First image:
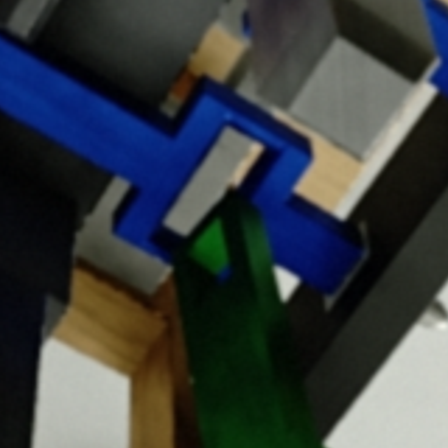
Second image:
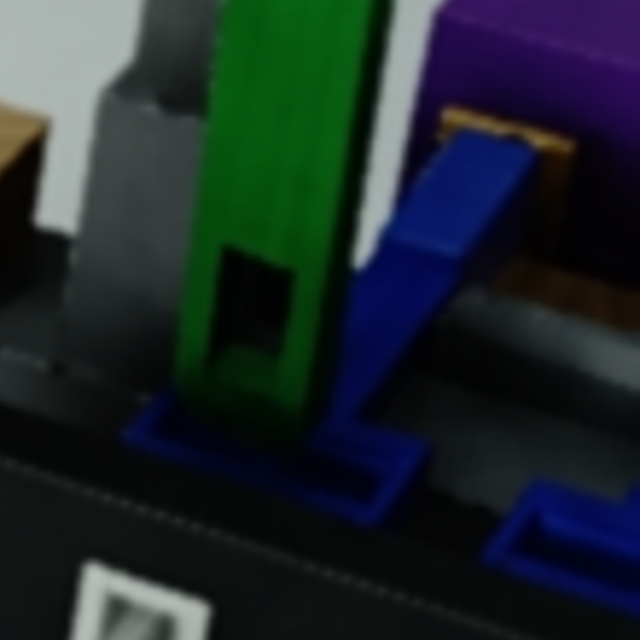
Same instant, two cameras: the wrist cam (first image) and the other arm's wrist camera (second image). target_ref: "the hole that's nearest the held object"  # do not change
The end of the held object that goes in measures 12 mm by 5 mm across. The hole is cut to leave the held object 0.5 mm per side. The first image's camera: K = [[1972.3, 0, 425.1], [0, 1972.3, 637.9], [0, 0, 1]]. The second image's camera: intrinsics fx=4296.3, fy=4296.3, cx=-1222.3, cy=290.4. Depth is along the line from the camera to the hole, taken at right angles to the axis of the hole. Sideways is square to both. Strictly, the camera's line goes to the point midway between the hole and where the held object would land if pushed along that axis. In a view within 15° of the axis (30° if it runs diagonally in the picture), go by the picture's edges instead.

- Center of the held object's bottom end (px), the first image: [212, 217]
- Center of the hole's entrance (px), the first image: [213, 196]
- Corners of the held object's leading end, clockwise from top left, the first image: [228, 181], [247, 195], [196, 253], [176, 239]
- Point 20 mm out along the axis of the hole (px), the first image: [217, 272]
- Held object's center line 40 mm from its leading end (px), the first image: [250, 400]
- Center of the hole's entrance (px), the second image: [273, 446]
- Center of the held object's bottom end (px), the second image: [245, 435]
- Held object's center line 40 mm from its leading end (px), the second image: [304, 38]
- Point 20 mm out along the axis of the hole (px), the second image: [312, 243]
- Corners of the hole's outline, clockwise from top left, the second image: [186, 394], [392, 460], [363, 500], [154, 432]
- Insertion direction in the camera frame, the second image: [0.02, 0.85, 0.53]
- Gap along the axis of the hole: 0.9 mm
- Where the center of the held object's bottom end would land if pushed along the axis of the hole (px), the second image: [243, 444]
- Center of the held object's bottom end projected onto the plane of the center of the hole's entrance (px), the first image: [211, 214]

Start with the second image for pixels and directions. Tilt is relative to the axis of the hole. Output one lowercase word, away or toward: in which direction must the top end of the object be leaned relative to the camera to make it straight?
away

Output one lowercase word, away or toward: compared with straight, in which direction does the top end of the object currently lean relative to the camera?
toward

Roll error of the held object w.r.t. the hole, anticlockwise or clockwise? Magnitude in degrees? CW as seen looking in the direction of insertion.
Clockwise, 7°

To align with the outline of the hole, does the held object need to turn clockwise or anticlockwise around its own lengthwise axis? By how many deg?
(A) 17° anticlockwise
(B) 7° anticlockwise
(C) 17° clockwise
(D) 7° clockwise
B

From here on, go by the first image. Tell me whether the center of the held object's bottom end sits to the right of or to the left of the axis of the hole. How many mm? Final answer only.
Left, 0.3 mm
